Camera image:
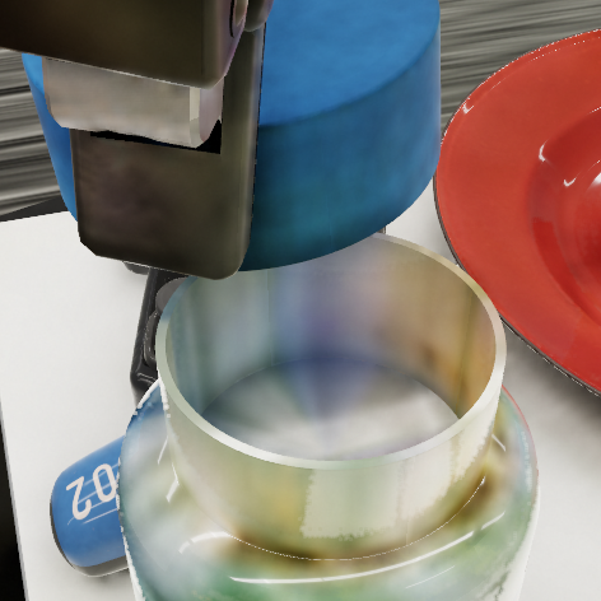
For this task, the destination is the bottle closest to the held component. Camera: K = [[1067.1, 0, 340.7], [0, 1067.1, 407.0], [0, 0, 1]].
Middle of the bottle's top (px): (330, 335)
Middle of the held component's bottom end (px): (250, 148)
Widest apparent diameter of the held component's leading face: 384 px
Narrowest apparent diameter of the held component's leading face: 218 px
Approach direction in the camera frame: [-0.02, 0.68, 0.73]
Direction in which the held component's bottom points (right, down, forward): [0.06, 0.67, 0.74]
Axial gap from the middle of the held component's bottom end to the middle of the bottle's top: 14.6 mm
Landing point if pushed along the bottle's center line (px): (253, 223)
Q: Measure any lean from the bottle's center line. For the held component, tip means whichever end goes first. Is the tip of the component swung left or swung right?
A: It's swung right.
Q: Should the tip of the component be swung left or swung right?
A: It should be swung left.
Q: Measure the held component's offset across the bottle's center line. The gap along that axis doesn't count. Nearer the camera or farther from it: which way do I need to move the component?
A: Nearer the camera.
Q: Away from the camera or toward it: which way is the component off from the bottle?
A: away
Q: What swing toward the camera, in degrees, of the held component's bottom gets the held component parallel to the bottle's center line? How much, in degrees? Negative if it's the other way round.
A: 0
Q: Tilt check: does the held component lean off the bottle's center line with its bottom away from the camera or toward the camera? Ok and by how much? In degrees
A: 0 degrees
